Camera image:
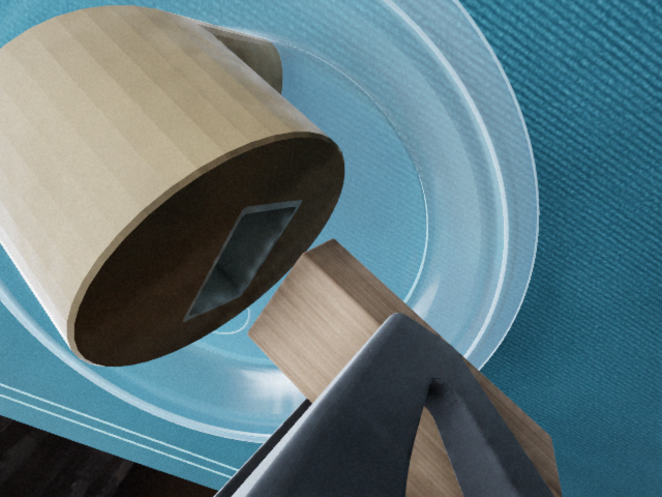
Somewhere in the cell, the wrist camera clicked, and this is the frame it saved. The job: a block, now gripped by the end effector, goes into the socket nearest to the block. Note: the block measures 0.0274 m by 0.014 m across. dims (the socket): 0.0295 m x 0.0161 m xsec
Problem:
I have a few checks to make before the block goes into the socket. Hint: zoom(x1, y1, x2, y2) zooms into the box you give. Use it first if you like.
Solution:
zoom(110, 127, 480, 497)
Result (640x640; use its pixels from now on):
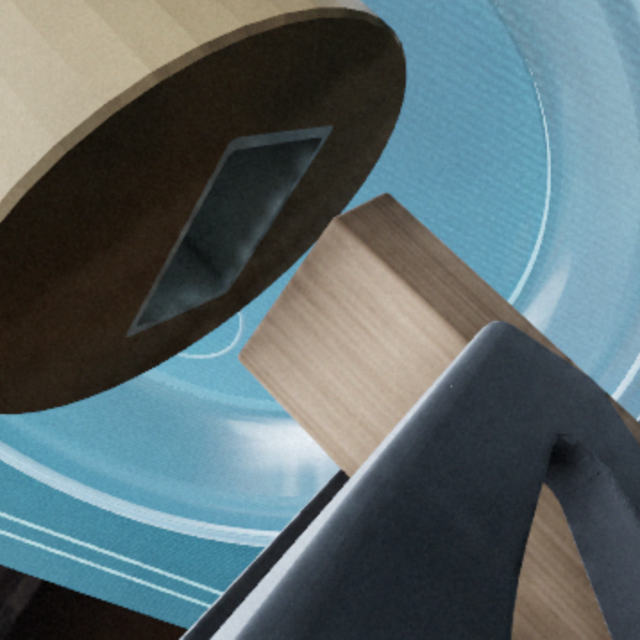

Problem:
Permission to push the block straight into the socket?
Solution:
No. Tilt the block's back end 2.6 deg left and 2.5 deg to the near side, pivoting on its leading end. Shift the block 4 mm left and 6 mm to the near side. Then slide it straight in.

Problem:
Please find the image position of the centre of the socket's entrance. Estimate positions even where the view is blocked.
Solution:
(229, 232)

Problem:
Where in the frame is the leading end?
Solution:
(309, 274)

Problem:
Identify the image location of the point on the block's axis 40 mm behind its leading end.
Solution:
(542, 503)

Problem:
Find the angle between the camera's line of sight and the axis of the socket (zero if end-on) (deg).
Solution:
67.6 deg

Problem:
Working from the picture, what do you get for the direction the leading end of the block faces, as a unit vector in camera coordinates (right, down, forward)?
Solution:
[-0.72, -0.67, 0.18]

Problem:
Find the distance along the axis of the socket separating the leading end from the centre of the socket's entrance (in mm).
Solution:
9 mm

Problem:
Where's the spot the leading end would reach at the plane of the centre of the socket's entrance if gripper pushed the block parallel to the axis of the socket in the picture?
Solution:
(265, 225)

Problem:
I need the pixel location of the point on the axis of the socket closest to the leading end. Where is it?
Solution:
(277, 286)

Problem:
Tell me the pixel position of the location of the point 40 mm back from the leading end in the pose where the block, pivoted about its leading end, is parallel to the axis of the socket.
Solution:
(535, 519)
